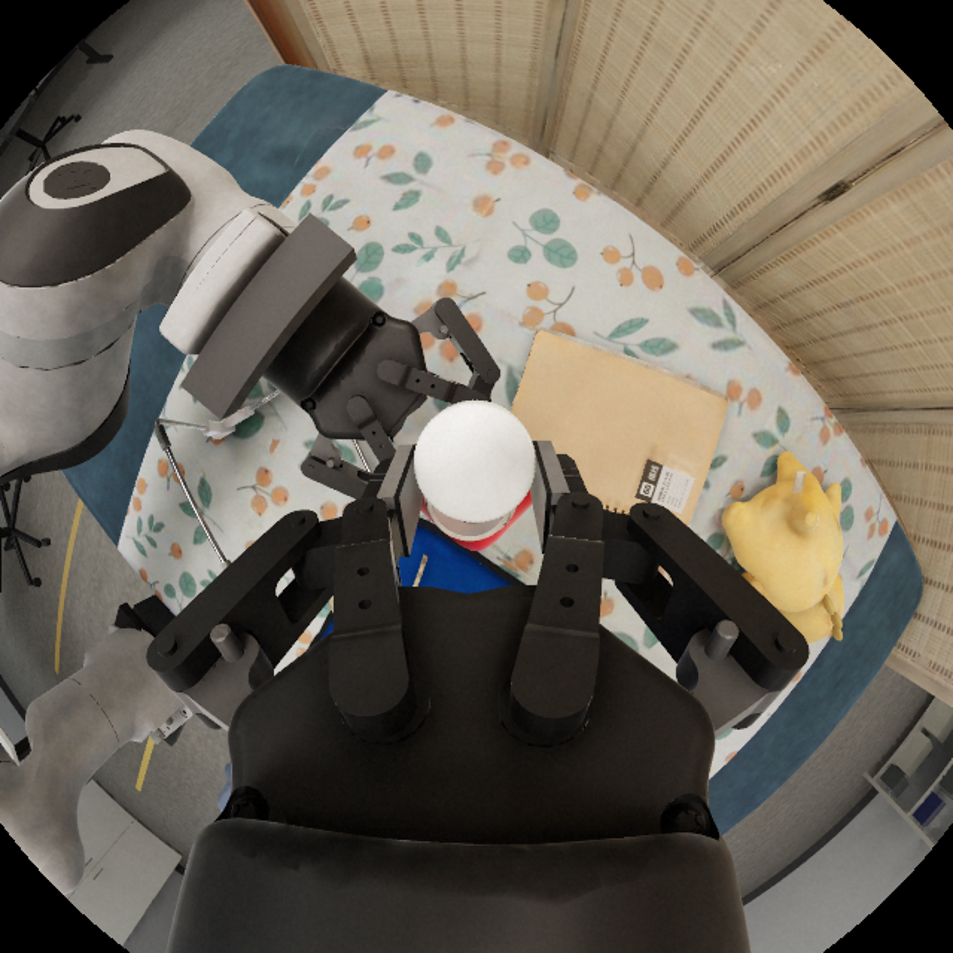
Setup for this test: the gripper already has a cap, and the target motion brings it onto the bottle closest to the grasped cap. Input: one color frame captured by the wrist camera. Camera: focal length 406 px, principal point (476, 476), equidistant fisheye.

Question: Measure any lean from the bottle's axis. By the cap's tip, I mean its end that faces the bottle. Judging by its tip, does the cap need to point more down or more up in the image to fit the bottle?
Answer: down

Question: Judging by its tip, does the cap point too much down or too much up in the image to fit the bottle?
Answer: up

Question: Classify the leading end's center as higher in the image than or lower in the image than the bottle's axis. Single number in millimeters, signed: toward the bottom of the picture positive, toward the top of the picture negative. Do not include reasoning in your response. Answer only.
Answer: -17

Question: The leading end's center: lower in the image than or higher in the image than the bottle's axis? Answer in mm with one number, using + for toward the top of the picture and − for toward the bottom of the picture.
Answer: 17

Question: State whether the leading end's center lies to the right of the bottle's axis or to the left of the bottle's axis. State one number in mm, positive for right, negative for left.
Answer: 3

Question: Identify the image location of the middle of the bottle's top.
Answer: (469, 499)

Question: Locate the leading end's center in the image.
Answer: (475, 456)

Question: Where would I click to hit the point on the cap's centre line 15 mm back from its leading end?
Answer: (474, 464)

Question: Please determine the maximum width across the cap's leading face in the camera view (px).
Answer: 112 px

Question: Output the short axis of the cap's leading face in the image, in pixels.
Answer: 109 px

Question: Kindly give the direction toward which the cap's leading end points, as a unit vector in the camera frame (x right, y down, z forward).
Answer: [0.02, -0.22, 0.98]

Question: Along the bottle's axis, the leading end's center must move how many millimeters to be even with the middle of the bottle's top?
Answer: Unclear from nearly end-on: probably 0 to 10 mm. A look from the side would settle it.

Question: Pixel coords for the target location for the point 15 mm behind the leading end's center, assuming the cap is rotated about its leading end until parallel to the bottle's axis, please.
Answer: (474, 459)

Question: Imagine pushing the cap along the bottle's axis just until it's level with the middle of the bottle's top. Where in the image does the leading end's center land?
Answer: (476, 455)
